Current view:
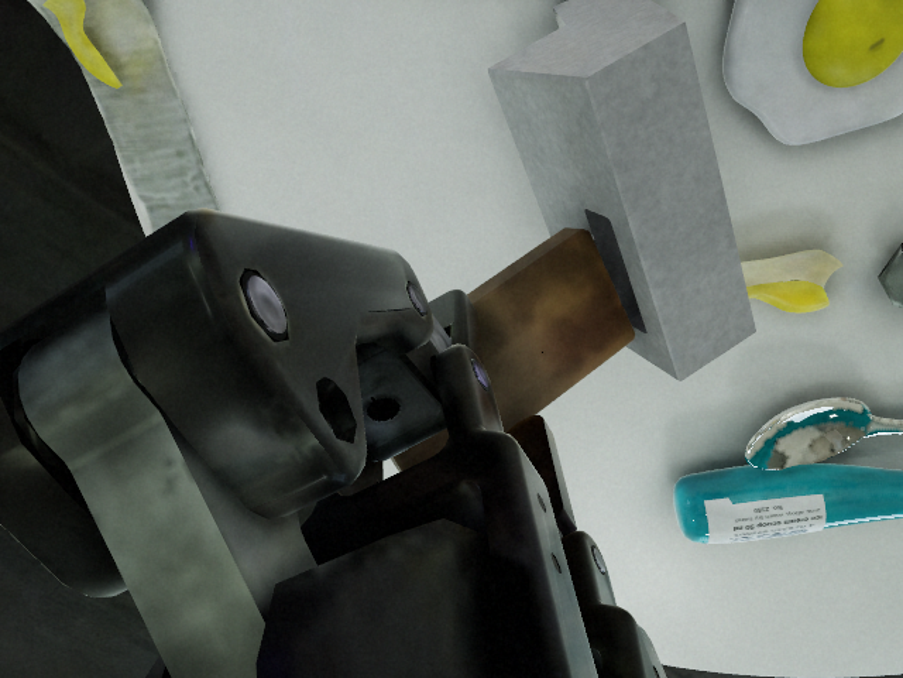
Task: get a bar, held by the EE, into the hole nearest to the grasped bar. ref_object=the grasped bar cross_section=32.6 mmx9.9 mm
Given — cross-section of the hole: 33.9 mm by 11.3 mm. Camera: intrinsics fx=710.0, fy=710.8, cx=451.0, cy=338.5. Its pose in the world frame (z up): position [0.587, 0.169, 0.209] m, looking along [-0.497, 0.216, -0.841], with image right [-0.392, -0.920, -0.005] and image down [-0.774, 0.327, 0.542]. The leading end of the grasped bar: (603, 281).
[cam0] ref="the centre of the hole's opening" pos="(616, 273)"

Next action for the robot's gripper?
Swing the bar's rear end 4° up in the image and 6° farther from the camera, pivoting on its leading end. Roll it 9° clockwise, as seen from its rear end. Shift the bar 4.5 mm closer to the camera. Then guide it straight in.

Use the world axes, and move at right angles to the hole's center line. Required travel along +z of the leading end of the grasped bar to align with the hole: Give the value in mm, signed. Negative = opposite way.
3.4

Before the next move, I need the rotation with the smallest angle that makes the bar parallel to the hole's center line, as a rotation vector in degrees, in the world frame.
[-7, 0, 0]

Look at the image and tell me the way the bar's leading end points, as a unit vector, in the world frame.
[0.00, -0.86, -0.51]

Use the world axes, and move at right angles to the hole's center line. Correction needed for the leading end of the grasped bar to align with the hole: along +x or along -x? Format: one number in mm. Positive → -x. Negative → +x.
-2.5

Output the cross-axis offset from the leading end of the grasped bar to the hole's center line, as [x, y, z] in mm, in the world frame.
[2.5, -1.5, 3.4]

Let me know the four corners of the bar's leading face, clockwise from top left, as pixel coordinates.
(566, 224), (589, 225), (639, 337), (615, 331)

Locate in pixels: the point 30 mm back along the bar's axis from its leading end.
(510, 349)

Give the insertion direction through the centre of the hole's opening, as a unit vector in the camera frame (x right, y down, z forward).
[0.84, -0.52, 0.14]

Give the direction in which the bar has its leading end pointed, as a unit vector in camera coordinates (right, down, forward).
[0.79, -0.56, 0.24]

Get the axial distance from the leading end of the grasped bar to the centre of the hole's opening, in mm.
2.3 mm

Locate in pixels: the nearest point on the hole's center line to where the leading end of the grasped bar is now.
(608, 277)

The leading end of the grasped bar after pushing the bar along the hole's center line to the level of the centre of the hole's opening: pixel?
(610, 277)
